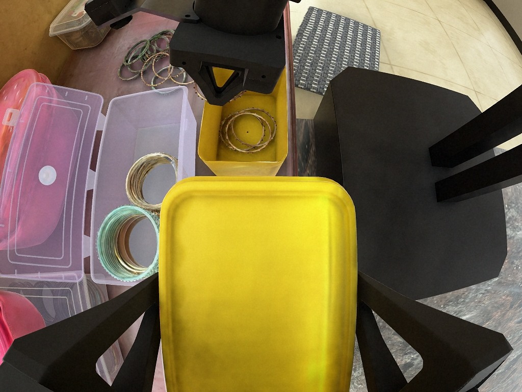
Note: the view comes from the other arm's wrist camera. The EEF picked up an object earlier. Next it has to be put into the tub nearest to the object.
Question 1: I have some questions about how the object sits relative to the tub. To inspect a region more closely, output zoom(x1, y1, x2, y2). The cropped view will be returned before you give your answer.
zoom(100, 0, 360, 260)
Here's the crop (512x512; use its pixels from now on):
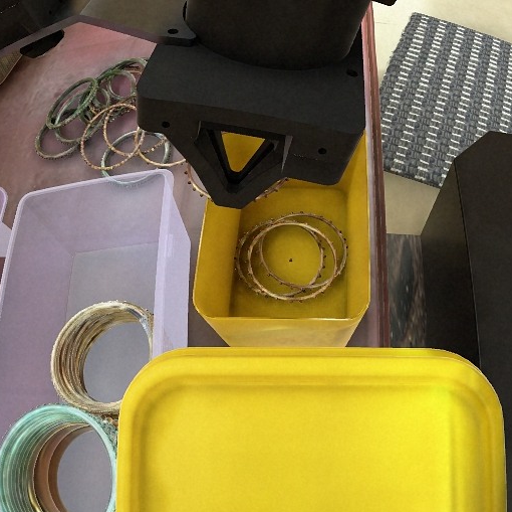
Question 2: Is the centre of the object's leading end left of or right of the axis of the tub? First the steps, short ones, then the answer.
Bottom at (239, 164), tub at (286, 204)
Gap along the axis ≈ 4.0 mm
Pushed straight in, it lands at (240, 168)
Its miss has a component of 41.2 px left
Scale that way ≈ 1.94 px/mm
Offset = 41.2 / 1.94 = 21.2 mm
Answer: Left
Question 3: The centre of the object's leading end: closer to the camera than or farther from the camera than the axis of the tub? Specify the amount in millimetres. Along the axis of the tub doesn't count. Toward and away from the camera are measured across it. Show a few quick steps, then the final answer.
Bottom at (239, 164), tub at (286, 204)
Gap along the axis ≈ 4.0 mm
Pushed straight in, it lands at (240, 168)
Its miss has a component of 41.8 px farther from the camera
Scale that way ≈ 1.53 px/mm
Offset = 41.8 / 1.53 = 27.3 mm
Answer: Farther, 27.3 mm
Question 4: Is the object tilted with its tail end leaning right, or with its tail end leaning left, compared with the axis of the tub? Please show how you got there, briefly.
Bottom at (239, 164)
10 mm back along its center line: (238, 150)
If it were straight, that would be at (237, 152)
The difference has a component of 1.2 px right
At about 1.98 px/mm, that's 1.2 / 1.98 = 0.6 mm
Its tail end leans asin(0.6 / 10) = 3° that way, so its bottom points left
Answer: Right
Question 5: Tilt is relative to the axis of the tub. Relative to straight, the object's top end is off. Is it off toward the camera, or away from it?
away
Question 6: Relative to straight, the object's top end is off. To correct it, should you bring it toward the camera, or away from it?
toward
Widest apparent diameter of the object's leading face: 110 px
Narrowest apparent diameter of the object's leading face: 77 px
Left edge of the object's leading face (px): (184, 171)
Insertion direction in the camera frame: [-0.02, 0.20, 0.98]
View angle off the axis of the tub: 34°
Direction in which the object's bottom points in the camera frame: [-0.07, 0.29, 0.95]
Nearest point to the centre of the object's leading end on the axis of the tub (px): (286, 199)
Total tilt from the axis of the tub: 6°
